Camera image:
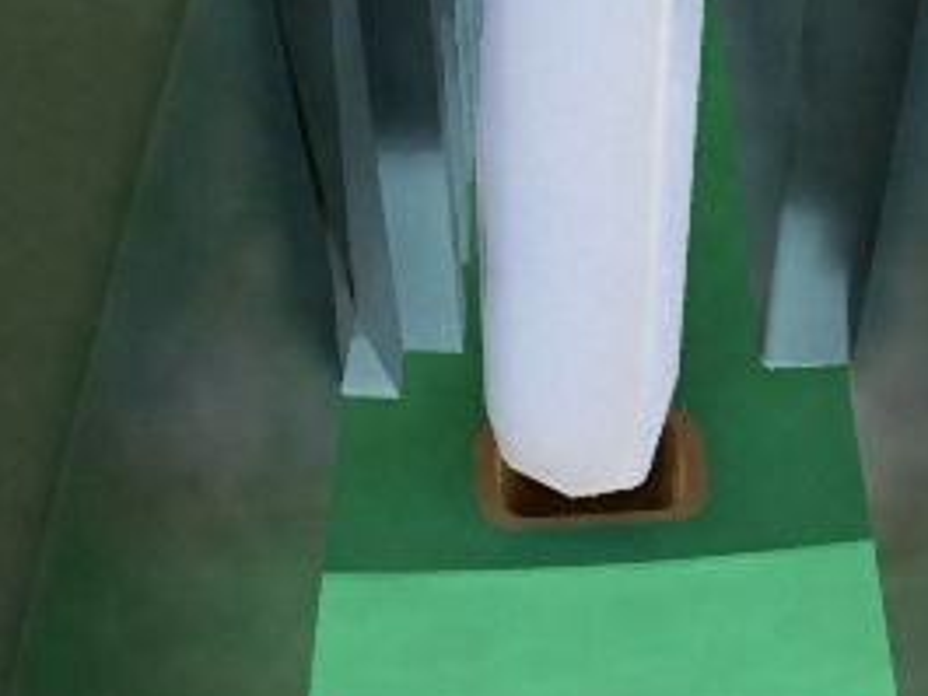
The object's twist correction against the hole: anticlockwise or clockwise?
The twist correction is anticlockwise.
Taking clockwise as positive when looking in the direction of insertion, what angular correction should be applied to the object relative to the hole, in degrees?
-10°
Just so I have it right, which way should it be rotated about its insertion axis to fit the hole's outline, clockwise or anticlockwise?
Anticlockwise
